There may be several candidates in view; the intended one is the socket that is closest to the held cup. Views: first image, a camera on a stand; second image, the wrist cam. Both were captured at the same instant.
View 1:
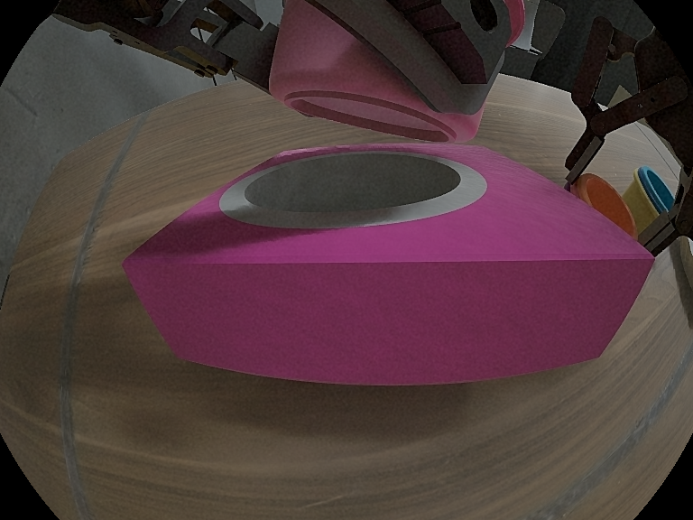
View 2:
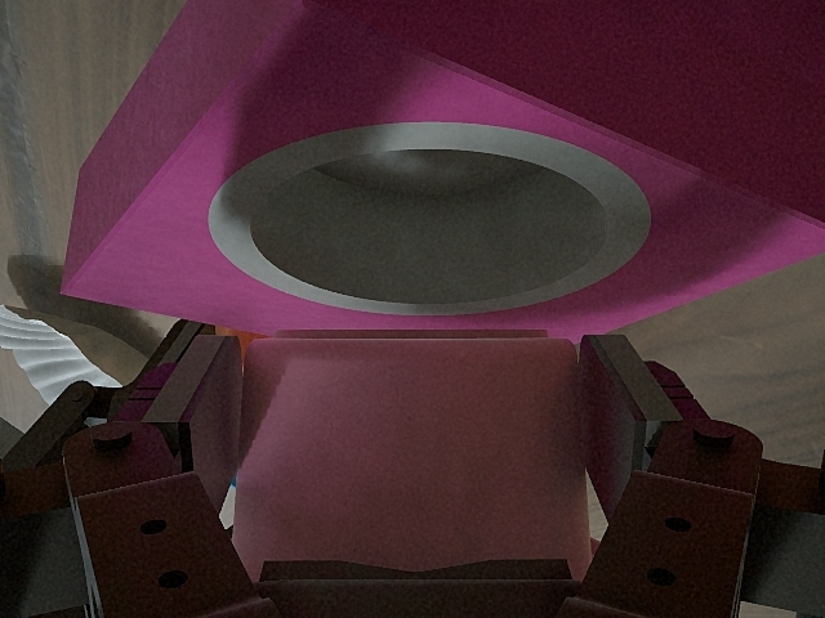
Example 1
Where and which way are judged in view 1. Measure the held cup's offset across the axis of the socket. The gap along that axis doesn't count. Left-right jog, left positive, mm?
6 mm
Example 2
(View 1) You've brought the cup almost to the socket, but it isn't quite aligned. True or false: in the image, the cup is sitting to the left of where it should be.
False
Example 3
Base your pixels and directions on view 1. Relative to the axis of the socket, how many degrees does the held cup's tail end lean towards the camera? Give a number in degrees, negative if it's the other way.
-10
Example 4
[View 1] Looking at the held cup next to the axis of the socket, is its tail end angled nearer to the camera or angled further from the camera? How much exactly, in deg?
Further, 10 degrees
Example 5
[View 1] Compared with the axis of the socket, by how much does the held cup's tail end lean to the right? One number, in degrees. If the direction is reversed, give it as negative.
16
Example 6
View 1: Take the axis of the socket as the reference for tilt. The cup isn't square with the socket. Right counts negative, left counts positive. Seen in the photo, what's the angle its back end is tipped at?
-16°
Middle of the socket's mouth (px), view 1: [351, 172]
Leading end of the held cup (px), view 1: [369, 120]
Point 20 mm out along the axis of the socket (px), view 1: [345, 104]
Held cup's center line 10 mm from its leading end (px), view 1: [377, 88]
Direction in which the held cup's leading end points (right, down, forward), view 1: [-0.21, 0.90, 0.38]
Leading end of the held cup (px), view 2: [411, 329]
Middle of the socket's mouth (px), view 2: [428, 241]
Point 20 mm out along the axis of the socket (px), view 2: [429, 347]
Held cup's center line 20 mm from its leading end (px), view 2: [411, 442]
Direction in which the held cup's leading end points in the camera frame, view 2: [0.00, -1.00, 0.03]
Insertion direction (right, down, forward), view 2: [0.00, -0.94, 0.35]
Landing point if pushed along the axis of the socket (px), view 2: [411, 253]
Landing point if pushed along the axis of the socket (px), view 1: [372, 170]
